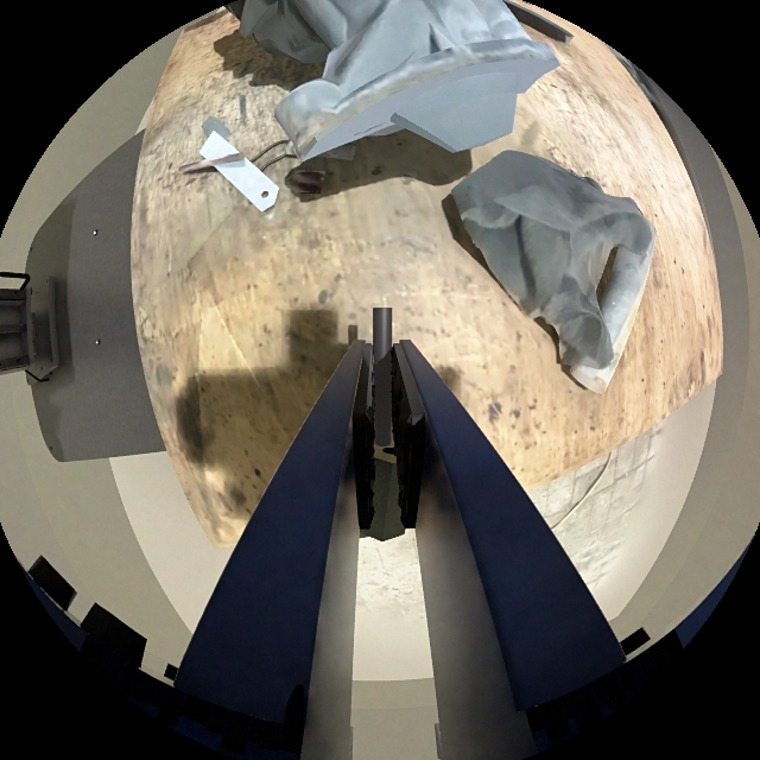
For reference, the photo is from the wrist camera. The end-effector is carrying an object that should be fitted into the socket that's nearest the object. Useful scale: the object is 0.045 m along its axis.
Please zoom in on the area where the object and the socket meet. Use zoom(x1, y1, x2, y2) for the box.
zoom(290, 360, 450, 520)
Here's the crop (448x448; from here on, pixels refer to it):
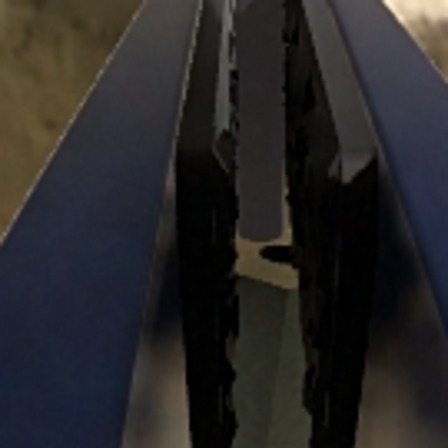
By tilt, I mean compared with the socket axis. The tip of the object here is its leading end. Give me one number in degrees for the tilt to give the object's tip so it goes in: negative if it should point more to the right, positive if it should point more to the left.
+6°
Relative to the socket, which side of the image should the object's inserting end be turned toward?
Left
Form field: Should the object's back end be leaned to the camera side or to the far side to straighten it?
The back end should be leaned 8° to the far side.
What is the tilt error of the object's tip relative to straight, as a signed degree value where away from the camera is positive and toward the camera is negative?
+8°
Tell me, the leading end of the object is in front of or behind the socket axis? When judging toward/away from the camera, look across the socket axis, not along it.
in front
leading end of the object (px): x=260, y=231
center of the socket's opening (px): x=282, y=254
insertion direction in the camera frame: [-0.10, 0.98, 0.15]
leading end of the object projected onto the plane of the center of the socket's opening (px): x=256, y=265
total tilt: 10°
